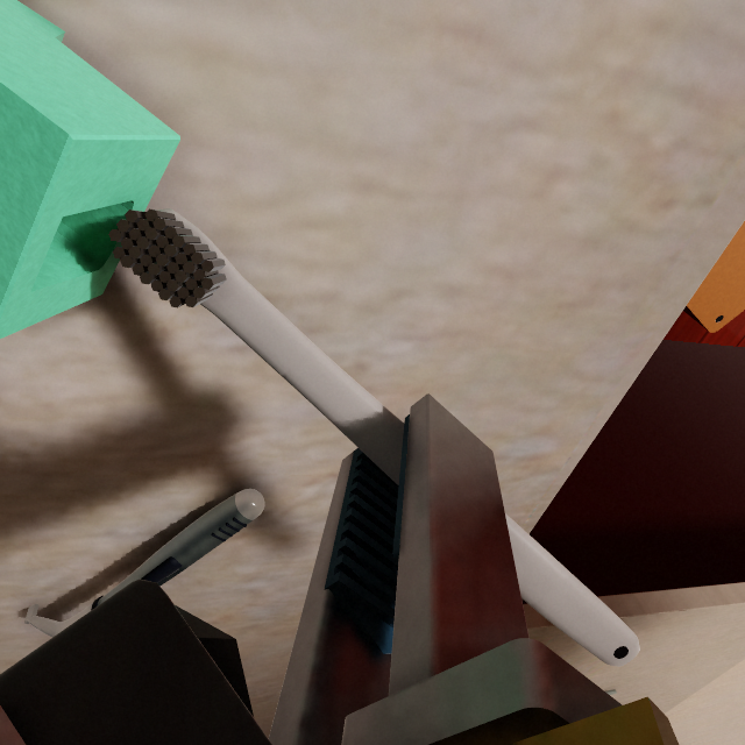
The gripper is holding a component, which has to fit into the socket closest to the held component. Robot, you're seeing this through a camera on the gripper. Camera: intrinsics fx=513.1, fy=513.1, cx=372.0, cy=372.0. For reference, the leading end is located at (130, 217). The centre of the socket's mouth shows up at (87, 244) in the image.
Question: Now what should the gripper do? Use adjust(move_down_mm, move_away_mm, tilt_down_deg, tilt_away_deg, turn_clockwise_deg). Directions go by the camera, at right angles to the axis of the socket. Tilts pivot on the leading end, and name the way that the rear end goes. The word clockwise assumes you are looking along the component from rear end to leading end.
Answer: adjust(8.9, -4.5, -5, -6, -15)
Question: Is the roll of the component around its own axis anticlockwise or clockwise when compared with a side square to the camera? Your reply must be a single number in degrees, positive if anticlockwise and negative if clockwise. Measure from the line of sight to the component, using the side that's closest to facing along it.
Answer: +13
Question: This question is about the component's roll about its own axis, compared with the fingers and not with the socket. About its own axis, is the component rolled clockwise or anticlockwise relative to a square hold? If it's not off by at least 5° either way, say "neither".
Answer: Clockwise
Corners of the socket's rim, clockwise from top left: (63, 213), (138, 199), (104, 267), (29, 295)
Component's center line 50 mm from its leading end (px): (317, 385)
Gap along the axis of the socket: 1.2 mm
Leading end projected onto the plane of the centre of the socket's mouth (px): (125, 213)
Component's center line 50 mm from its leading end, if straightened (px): (333, 369)
